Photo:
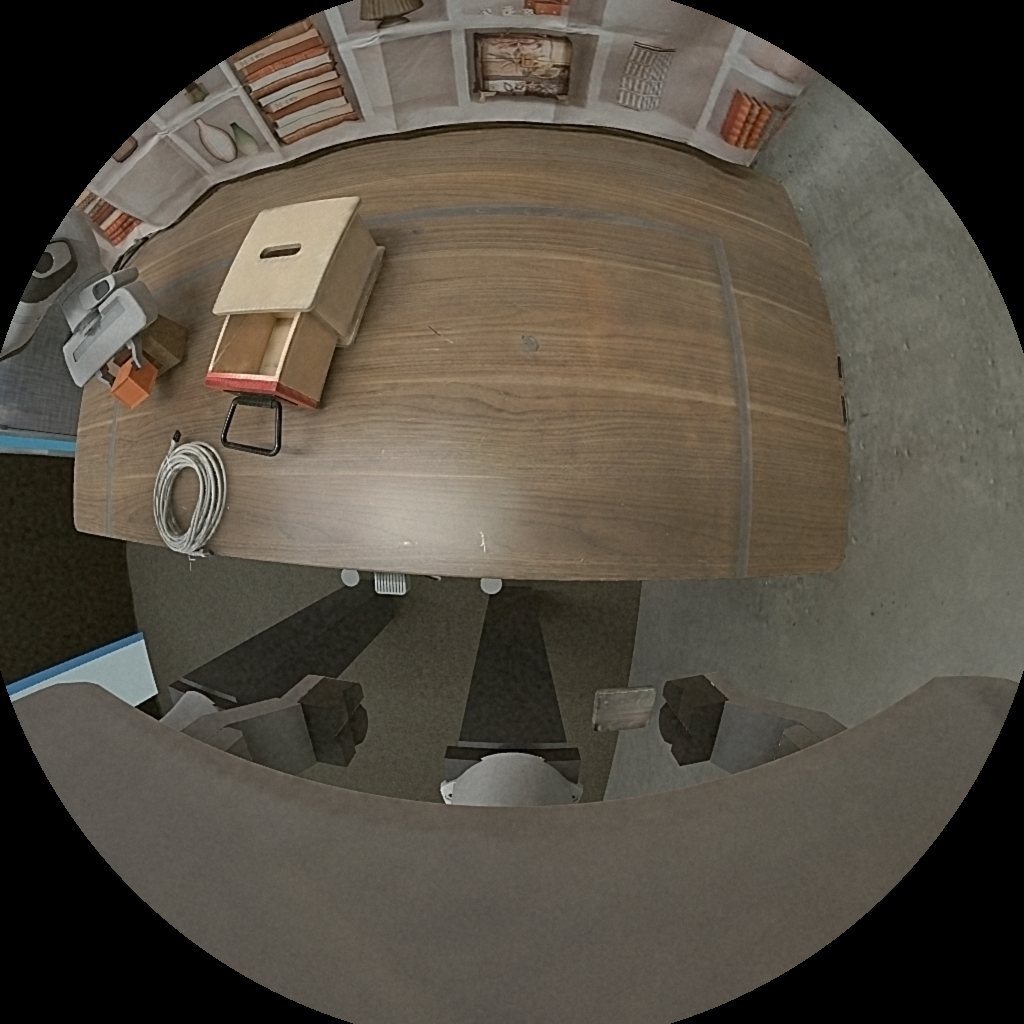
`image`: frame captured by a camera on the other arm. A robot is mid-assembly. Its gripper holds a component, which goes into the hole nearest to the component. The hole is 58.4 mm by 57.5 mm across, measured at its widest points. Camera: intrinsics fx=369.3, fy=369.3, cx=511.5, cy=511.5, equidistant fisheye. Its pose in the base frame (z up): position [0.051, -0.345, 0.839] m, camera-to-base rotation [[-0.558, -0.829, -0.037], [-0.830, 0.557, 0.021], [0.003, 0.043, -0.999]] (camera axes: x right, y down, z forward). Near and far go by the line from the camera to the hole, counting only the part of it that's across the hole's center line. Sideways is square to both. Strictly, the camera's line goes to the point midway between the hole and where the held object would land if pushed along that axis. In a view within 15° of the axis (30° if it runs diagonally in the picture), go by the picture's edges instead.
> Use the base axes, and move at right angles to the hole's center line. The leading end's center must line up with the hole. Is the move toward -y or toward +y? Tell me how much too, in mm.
Unclear from this view: somewhere between 5.0 mm -y and 7.0 mm +y. A closer look or another angle would help.

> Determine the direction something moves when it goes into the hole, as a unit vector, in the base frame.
[0.89, -0.36, -0.29]

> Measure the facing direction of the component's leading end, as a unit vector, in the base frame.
[0.90, -0.23, -0.38]

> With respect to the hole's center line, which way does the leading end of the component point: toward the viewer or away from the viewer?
Away

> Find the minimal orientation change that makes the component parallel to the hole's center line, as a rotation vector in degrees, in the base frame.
[-4, -4, -7]

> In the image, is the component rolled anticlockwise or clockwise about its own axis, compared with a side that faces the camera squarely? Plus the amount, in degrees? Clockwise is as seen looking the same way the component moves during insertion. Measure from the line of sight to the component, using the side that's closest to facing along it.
23 deg clockwise

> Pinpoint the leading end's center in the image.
[138, 369]

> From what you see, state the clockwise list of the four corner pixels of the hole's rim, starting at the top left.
[121, 362], [140, 347], [163, 365], [144, 379]

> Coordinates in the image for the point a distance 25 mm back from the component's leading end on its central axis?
[134, 380]

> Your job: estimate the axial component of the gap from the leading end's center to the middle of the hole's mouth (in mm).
10.6

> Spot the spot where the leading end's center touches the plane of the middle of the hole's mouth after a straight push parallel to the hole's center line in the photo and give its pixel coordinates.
[140, 363]

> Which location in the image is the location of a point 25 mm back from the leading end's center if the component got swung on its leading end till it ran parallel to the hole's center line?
[134, 382]
